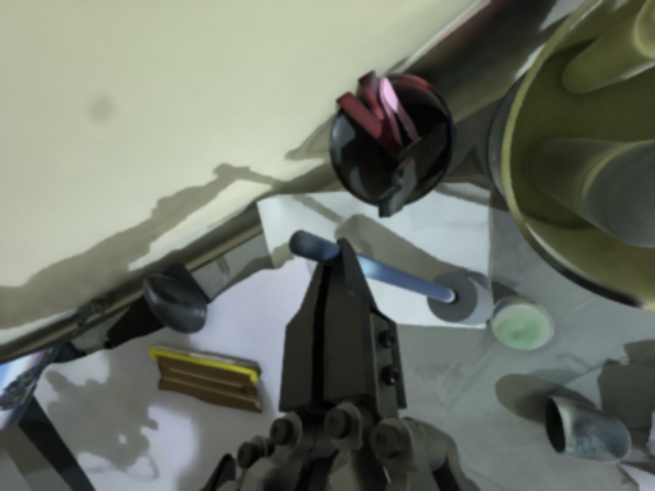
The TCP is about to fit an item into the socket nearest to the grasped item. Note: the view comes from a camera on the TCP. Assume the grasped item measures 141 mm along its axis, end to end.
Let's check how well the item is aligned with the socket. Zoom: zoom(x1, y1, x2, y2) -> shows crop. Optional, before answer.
zoom(360, 220, 490, 350)
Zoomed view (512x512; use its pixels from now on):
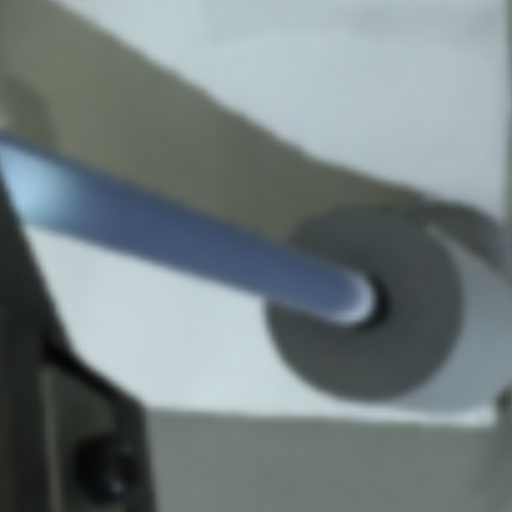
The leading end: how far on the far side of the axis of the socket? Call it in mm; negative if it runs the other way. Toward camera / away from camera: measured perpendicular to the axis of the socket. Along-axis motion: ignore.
0.1
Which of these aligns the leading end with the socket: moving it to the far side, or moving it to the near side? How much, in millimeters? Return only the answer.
0.1 mm to the near side
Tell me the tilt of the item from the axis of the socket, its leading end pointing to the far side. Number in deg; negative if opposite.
-4
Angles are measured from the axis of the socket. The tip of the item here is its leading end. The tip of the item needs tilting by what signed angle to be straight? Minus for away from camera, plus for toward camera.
-4°
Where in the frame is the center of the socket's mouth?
[359, 301]
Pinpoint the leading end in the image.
[349, 297]
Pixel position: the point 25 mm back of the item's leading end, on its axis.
[290, 276]
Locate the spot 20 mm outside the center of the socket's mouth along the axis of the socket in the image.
[322, 288]
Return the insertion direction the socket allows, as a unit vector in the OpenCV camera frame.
[0.57, 0.23, 0.79]
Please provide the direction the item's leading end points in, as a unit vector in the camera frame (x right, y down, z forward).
[0.62, 0.24, 0.75]
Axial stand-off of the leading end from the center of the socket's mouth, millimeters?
Hard to tell from this far: about 0 to 9 mm. A closer look would settle it.
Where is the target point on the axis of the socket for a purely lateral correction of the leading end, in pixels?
[349, 298]
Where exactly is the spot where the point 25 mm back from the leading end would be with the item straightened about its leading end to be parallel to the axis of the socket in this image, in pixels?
[300, 279]
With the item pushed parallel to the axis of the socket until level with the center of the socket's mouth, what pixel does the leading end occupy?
[359, 301]
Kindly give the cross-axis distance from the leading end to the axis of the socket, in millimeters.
0.1
